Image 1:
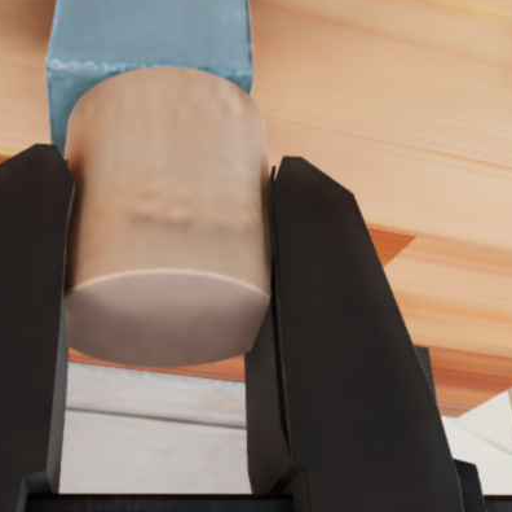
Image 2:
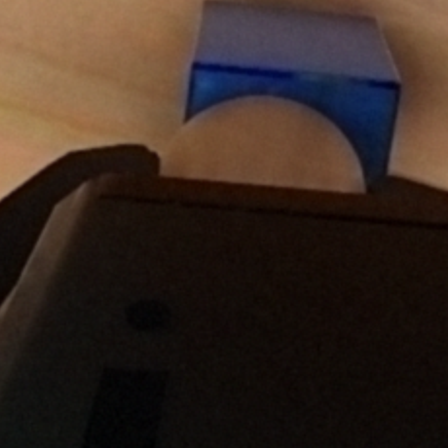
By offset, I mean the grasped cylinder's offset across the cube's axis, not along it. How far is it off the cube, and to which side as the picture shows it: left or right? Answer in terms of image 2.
3.4 mm to the left

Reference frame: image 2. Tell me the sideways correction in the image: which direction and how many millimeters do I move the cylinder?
Right, 3.4 mm

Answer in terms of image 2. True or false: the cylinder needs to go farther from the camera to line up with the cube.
False
